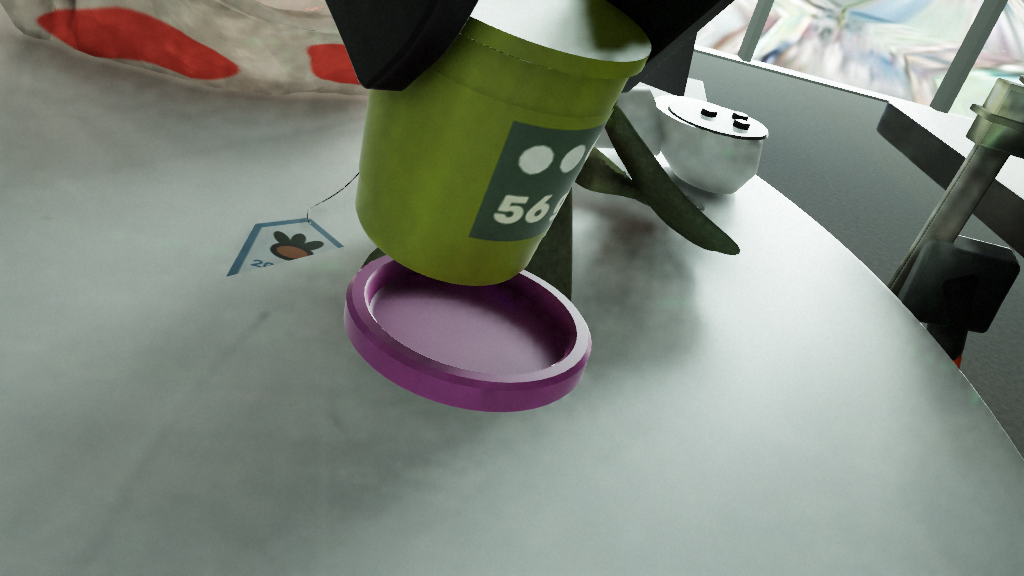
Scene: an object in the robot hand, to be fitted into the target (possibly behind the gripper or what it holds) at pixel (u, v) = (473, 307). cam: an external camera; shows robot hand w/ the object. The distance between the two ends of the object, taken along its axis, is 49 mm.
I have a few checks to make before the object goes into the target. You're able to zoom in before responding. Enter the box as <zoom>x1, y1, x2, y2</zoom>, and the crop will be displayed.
<zoom>220, 0, 740, 520</zoom>
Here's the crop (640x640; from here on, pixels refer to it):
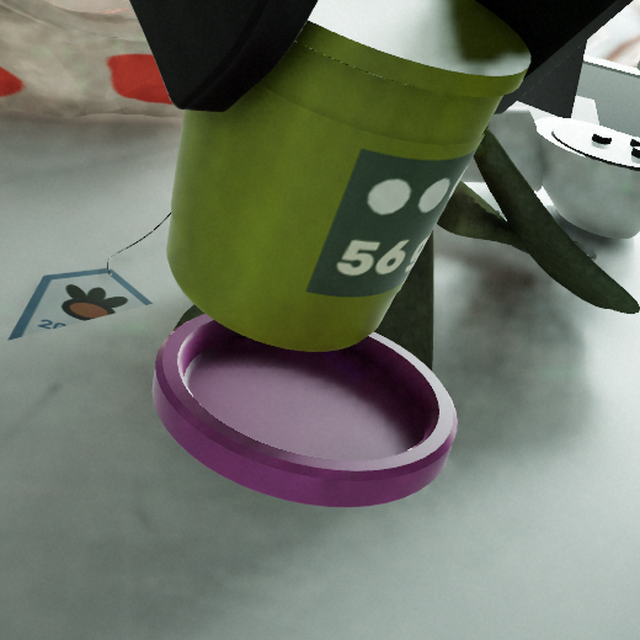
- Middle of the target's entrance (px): (311, 378)
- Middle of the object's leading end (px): (275, 281)
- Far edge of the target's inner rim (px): (322, 320)
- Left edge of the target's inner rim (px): (183, 347)
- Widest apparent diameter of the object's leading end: 227 px
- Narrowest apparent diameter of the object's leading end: 118 px
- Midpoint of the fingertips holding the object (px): (326, 70)
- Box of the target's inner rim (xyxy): [182, 313, 436, 458]
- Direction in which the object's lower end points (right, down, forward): [-0.34, 0.76, 0.56]
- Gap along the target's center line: 11.3 mm
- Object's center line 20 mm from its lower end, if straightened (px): (301, 167)
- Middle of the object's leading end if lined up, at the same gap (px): (327, 318)
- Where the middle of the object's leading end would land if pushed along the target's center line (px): (262, 340)
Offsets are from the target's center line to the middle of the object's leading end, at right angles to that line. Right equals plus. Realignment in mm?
9.5 mm
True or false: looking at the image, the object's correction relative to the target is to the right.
True
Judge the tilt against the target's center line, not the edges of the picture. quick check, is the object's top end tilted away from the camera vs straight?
no
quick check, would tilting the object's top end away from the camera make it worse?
no
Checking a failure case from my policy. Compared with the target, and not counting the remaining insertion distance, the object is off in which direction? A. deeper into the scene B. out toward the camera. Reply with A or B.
A
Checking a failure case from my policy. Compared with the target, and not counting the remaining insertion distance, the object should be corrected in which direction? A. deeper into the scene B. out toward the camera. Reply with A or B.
B
